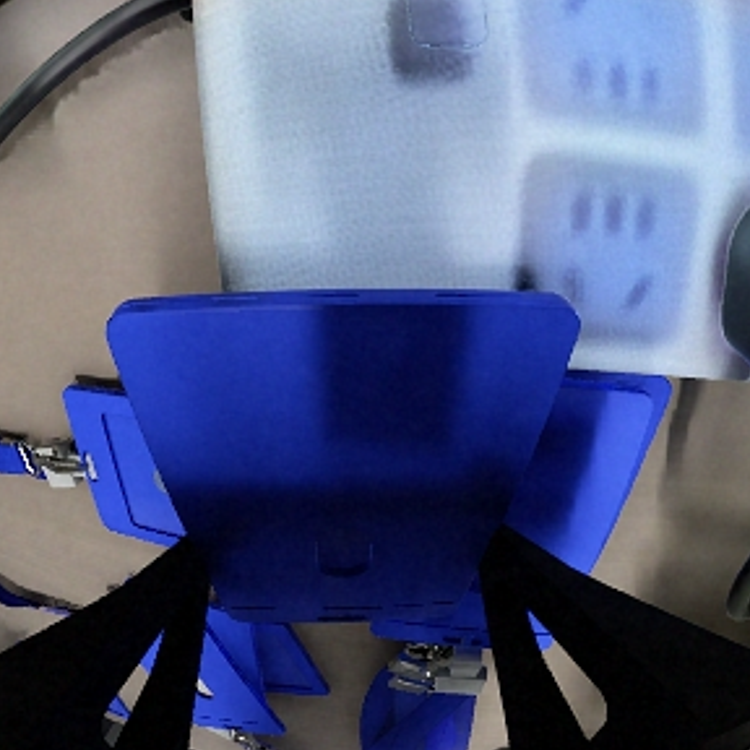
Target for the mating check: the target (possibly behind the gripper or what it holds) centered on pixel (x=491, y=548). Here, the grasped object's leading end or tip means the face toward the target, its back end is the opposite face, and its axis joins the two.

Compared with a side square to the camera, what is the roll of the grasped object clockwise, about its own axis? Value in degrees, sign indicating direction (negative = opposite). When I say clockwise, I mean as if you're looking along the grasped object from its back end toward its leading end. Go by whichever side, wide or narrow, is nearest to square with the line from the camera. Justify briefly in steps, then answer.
Across its leading end, its midline runs from (187,515) to (498,507)
Square to the camera, that would run from (188,517) to (499,505)
So it's rolled about 2° clockwise
Answer: +2
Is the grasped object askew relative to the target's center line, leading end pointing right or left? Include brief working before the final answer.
Leading end at (343,515)
10 mm back along its center line: (345,556)
If it were straight, that would be at (333,548)
The difference has a component of 10.4 px right
At about 4.91 px/mm, that's 10.4 / 4.91 = 2.1 mm
Its back end leans asin(2.1 / 10) = 12° that way, so its leading end points left
Answer: Left
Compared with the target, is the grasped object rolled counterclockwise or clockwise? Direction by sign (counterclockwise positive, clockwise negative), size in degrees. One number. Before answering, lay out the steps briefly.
Across its leading end, its midline runs from (187,515) to (498,507)
Matched to the target, that would run from (188,517) to (499,505)
So it's rolled about 2° clockwise
Answer: -2
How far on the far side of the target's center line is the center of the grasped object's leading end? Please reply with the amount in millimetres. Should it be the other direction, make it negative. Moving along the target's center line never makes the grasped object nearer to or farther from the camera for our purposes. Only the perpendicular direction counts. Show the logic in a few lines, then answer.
Leading end at (343,515), target at (491,548)
Gap along the axis ≈ 27.5 mm
Pushed straight on, it lands at (364,445)
Its miss has a component of 95.0 px towards the camera
Scale that way ≈ 2.76 px/mm
Offset = 95.0 / 2.76 = 34.4 mm
Answer: -34.4
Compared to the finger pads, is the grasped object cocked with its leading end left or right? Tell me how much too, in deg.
Can't tell exactly from this view: probably between 15 degrees left and 15 degrees right. I'd look again from closer, or from another side.
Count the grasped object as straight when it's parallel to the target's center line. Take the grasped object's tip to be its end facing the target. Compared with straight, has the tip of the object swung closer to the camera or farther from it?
closer
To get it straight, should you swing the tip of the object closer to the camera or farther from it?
farther
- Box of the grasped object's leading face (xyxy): [106, 291, 577, 609]
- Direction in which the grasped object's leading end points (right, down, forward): [-0.02, -0.68, 0.73]
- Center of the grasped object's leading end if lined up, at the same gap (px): (493,623)
